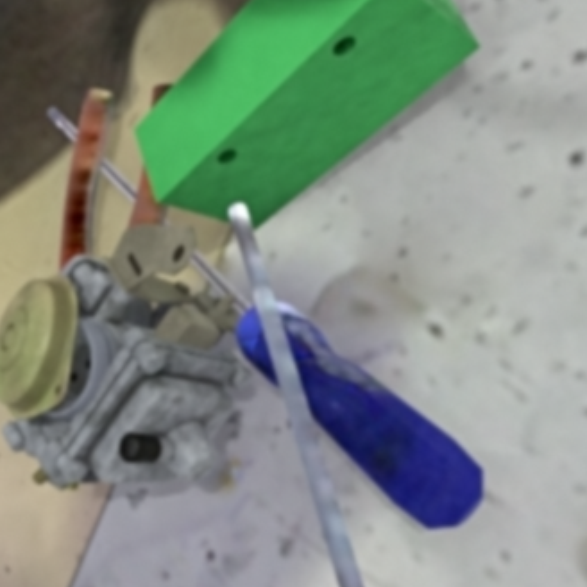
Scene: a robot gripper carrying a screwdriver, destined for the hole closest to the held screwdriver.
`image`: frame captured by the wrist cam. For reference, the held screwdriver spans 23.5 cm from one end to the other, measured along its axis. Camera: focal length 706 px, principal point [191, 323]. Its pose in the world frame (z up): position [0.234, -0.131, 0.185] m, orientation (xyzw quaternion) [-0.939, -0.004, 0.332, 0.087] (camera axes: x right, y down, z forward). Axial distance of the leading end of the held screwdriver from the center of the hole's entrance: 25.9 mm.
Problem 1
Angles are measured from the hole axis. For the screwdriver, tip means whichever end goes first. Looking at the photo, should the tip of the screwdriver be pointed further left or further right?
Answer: It should be pointed further left.

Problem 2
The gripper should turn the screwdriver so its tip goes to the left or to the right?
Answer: So the tip goes to the left.

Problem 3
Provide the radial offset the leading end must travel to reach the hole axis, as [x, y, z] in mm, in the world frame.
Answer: [-0.8, -0.4, -9.0]

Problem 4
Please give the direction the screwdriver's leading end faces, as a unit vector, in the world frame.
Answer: [-0.42, 0.89, -0.16]

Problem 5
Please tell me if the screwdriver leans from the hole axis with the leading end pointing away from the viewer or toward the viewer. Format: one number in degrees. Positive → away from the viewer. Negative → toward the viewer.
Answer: 9

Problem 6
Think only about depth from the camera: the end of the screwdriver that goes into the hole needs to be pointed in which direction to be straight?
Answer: Toward the camera

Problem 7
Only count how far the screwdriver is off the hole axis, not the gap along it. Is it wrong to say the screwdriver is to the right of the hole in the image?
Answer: Yes

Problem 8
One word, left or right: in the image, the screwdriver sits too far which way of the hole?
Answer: left

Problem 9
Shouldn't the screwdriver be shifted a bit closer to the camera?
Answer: No
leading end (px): [236, 208]
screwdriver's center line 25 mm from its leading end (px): [254, 270]
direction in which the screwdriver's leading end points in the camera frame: [-0.17, -0.83, 0.53]
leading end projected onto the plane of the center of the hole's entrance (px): [213, 145]
